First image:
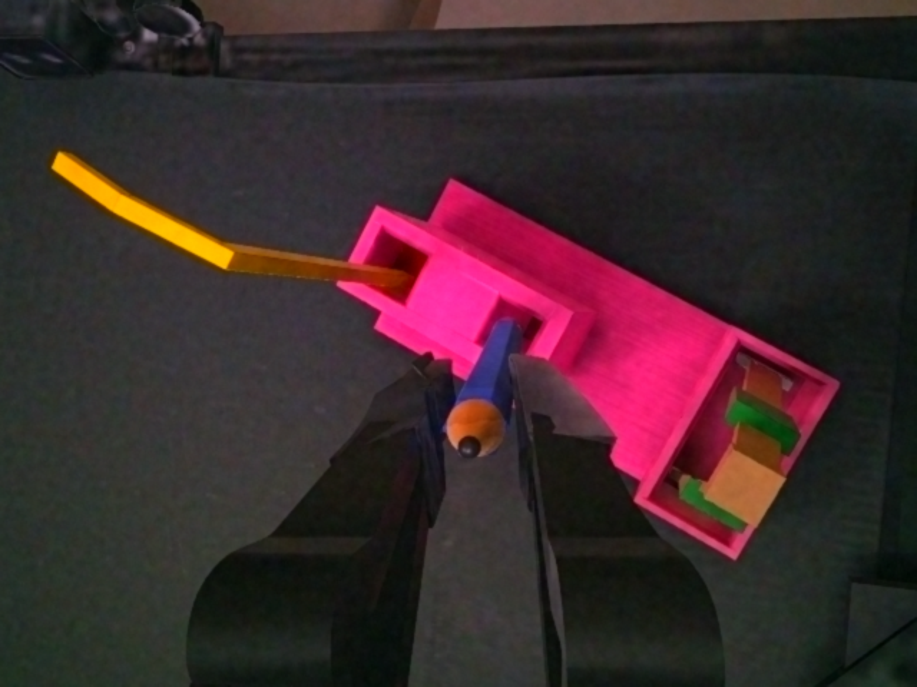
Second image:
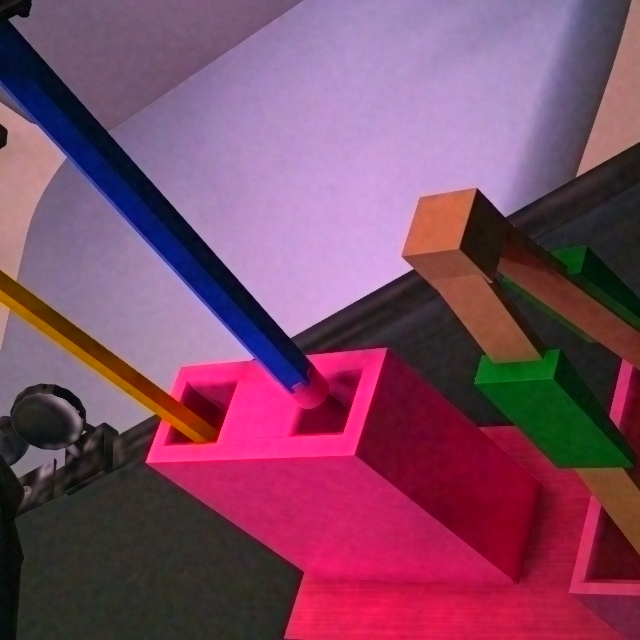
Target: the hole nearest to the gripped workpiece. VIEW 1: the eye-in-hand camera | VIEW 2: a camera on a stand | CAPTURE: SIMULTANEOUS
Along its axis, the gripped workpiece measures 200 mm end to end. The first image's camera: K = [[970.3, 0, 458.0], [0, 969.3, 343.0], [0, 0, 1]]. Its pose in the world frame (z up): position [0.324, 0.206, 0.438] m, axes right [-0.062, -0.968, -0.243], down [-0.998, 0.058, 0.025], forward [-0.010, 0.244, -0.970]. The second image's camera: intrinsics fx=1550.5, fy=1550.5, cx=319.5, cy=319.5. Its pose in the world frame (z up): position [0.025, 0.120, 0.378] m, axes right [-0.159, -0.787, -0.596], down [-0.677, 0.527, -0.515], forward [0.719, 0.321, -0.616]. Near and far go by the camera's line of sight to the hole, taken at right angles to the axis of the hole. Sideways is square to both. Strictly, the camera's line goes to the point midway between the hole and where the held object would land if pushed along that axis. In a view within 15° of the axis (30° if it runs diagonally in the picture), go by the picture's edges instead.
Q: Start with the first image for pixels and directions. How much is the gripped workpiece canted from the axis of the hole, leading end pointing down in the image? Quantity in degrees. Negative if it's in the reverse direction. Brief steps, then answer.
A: Leading end at (507, 331)
50 mm back along its center line: (502, 346)
If it were straight, that would be at (476, 333)
The difference has a component of 12.5 px down in the image
At about 3.28 px/mm, that's 12.5 / 3.28 = 3.8 mm
Its back end leans asin(3.8 / 50) = 4° that way, so its leading end points up in the image
Final answer: -4

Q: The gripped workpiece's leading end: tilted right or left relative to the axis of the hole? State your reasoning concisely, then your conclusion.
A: Leading end at (507, 331)
50 mm back along its center line: (502, 346)
If it were straight, that would be at (476, 333)
The difference has a component of 26.2 px right
At about 3.21 px/mm, that's 26.2 / 3.21 = 8.2 mm
Its back end leans asin(8.2 / 50) = 9° that way, so its leading end points left
Final answer: left
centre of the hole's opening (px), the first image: (510, 331)
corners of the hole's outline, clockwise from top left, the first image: (499, 293), (547, 320), (521, 368), (474, 341)
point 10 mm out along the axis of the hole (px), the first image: (505, 331)
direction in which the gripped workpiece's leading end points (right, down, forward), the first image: [0.08, -0.10, 0.99]
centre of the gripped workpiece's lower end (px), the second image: (314, 394)
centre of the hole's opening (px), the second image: (325, 403)
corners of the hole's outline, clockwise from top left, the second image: (308, 374), (361, 370), (341, 432), (288, 435)
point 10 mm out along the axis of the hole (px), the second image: (303, 385)
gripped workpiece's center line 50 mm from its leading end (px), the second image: (226, 298)
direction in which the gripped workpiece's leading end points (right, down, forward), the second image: [0.45, 0.53, 0.72]
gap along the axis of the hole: 5.1 mm
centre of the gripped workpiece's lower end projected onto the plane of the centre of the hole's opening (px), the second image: (324, 403)
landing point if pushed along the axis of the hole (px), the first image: (510, 331)

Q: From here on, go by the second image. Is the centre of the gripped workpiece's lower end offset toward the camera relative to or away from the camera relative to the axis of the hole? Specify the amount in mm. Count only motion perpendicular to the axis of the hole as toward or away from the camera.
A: 0.0 mm
